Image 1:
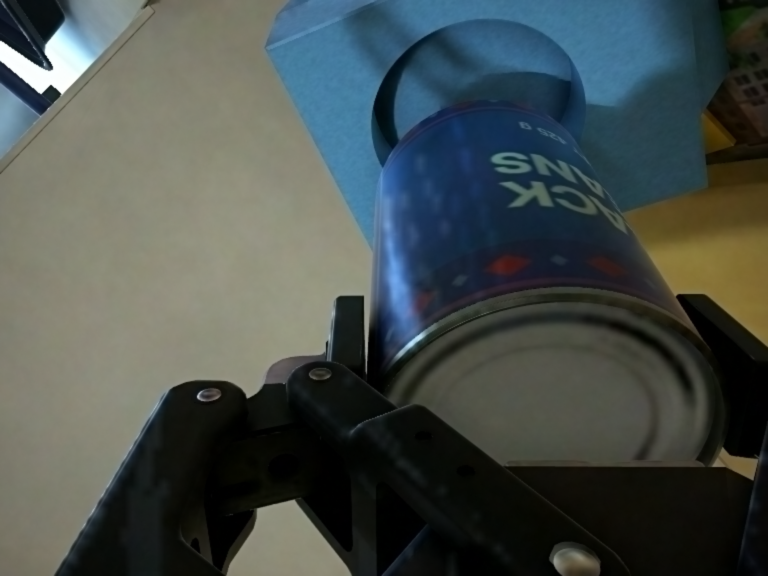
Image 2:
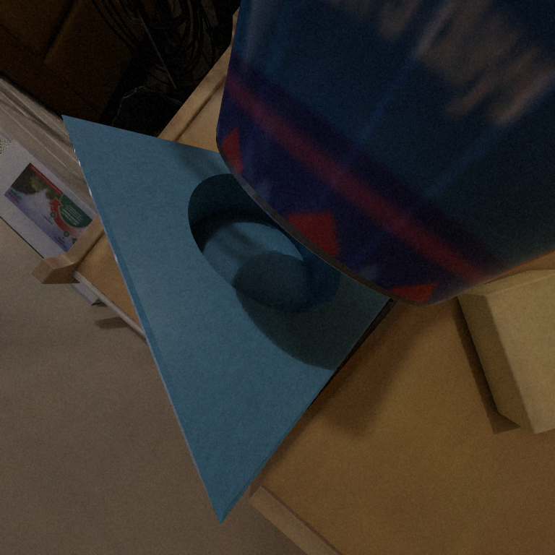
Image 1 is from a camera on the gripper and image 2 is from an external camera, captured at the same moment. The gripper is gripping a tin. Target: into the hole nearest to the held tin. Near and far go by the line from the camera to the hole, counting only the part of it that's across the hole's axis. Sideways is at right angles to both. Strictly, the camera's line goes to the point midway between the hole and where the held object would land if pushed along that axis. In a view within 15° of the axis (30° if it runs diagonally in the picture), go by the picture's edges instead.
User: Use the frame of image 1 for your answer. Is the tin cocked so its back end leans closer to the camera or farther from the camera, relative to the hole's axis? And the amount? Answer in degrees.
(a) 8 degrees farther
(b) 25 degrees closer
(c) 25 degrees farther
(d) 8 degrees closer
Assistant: d
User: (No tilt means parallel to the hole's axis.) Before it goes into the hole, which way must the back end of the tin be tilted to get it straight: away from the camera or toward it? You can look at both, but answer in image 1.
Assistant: The back end must be tilted 8° away from the camera.
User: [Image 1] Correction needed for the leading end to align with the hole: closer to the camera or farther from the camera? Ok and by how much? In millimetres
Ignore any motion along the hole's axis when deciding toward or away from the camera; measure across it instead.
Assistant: Closer, 13.1 mm
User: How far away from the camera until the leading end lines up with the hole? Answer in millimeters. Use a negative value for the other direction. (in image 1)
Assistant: -13.1
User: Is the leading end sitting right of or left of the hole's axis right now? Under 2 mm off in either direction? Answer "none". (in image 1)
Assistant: Left
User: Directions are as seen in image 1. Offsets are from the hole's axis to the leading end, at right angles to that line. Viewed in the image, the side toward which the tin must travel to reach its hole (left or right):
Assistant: Right
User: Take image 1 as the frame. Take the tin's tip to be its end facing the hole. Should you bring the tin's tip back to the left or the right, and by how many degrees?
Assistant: The right, 2°
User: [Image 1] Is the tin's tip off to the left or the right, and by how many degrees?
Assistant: The left, 2°
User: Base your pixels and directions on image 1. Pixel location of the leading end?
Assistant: [481, 203]
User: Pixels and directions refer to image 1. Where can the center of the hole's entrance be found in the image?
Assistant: [477, 126]
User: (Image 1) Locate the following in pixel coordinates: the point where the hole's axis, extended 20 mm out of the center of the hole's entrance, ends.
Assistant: [483, 154]
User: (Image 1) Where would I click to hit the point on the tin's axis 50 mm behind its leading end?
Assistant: [501, 280]
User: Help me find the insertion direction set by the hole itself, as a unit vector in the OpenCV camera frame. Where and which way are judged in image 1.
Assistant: [0.01, -0.66, 0.75]
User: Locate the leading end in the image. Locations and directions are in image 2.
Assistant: [336, 203]
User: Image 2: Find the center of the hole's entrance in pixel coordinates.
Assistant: [280, 233]
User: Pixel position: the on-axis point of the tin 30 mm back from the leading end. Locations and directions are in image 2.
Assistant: [442, 68]
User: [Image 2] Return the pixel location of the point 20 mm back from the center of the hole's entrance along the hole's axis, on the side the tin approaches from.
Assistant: [306, 199]
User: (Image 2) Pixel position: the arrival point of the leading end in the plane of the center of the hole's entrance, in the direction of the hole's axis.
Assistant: [286, 256]
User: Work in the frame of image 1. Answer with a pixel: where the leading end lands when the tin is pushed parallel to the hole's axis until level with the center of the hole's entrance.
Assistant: [473, 159]
